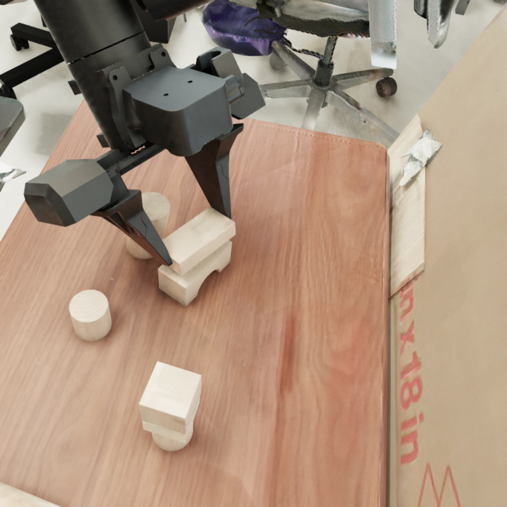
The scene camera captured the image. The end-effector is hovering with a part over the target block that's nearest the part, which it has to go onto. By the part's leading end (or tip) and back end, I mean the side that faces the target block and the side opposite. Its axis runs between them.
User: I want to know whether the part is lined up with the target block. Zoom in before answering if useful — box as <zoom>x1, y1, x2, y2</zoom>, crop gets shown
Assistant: <zoom>120, 200, 260, 340</zoom>
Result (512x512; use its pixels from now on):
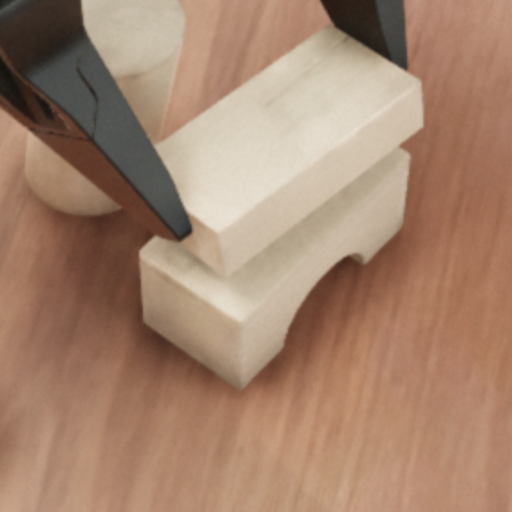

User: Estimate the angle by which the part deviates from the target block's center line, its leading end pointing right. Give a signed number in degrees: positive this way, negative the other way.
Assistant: 7

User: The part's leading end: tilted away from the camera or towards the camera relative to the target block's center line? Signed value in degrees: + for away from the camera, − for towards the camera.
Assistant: -6

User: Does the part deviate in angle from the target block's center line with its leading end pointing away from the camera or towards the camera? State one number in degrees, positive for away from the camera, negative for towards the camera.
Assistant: -6

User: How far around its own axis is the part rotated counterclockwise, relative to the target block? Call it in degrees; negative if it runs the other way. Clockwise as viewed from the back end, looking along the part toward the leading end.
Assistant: -7

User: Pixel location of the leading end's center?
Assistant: (282, 168)

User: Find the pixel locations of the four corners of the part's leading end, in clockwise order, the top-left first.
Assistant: (135, 211), (333, 68), (424, 126), (225, 279)

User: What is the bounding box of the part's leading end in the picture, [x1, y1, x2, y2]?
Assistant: [135, 68, 424, 279]

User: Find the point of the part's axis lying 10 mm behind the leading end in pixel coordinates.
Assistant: (278, 136)

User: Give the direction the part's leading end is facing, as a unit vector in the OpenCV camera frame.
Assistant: [0.02, 0.68, 0.73]

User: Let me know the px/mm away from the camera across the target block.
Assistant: 3.5

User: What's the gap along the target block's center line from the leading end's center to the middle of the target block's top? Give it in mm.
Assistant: 12 mm

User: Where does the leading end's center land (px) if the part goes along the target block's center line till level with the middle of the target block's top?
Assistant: (281, 200)
